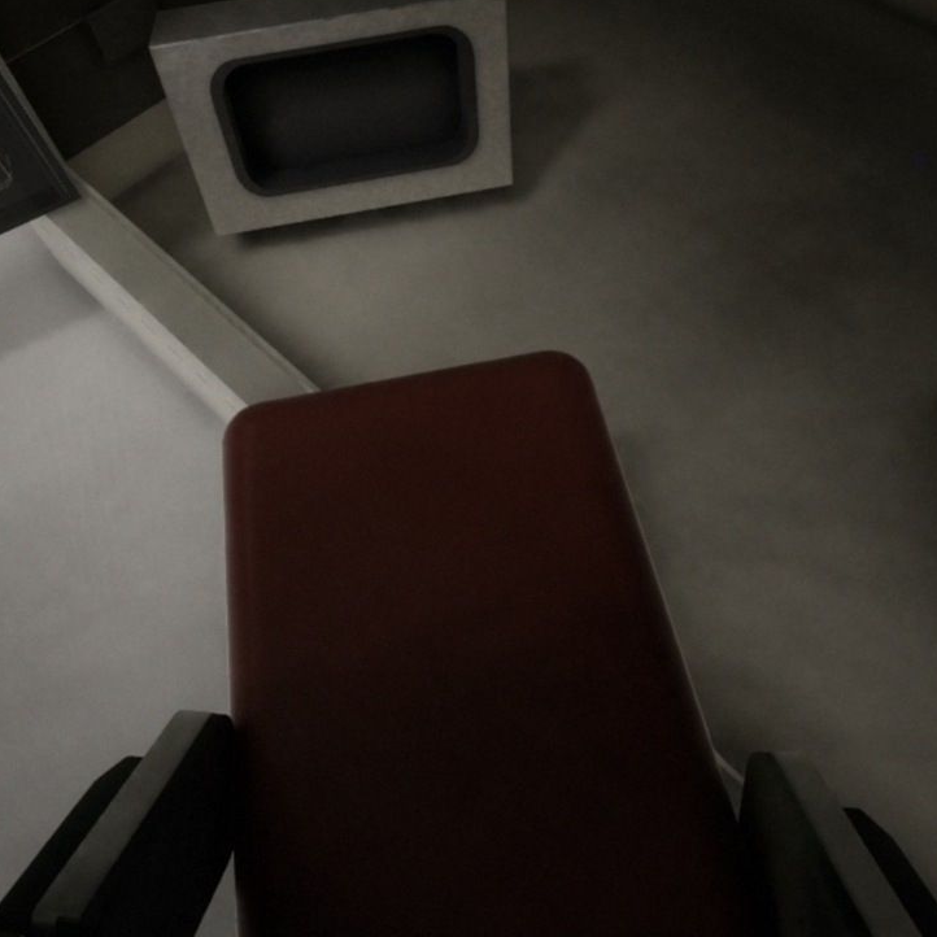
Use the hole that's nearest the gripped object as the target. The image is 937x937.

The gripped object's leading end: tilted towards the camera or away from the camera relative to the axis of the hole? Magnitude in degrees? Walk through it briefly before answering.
Leading end at (409, 412)
50 mm back along its center line: (455, 678)
If it were straight, that would be at (456, 650)
The difference has a component of 34.6 px away from the camera
At about 3.12 px/mm, that's 34.6 / 3.12 = 11.1 mm
Its tail end leans asin(11.1 / 50) = 13° that way, so its leading end points towards the camera
Final answer: 13° towards
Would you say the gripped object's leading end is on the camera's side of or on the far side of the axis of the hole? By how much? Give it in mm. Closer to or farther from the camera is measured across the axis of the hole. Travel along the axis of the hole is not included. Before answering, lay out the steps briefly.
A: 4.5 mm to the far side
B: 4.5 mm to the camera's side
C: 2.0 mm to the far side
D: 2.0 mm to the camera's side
Leading end at (409, 412), hole at (351, 116)
Gap along the axis ≈ 117.9 mm
Pushed straight in, it lands at (354, 131)
Its miss has a component of 15.5 px away from the camera
Scale that way ≈ 3.42 px/mm
Offset = 15.5 / 3.42 = 4.5 mm
Final answer: A
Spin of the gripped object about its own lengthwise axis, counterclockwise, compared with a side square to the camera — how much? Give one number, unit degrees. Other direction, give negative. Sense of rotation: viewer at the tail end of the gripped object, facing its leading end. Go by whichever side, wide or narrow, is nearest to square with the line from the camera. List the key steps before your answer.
Across its leading end, its midline runs from (256, 440) to (560, 384)
Square to the camera, that would run from (255, 438) to (560, 386)
So it's rolled about 1° counterclockwise
Final answer: 1
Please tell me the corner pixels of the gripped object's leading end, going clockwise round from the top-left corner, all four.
(233, 399), (564, 339), (556, 422), (276, 474)
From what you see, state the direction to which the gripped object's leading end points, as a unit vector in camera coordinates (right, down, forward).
[-0.17, -0.85, 0.50]
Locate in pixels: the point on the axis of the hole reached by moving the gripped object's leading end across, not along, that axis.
(406, 394)
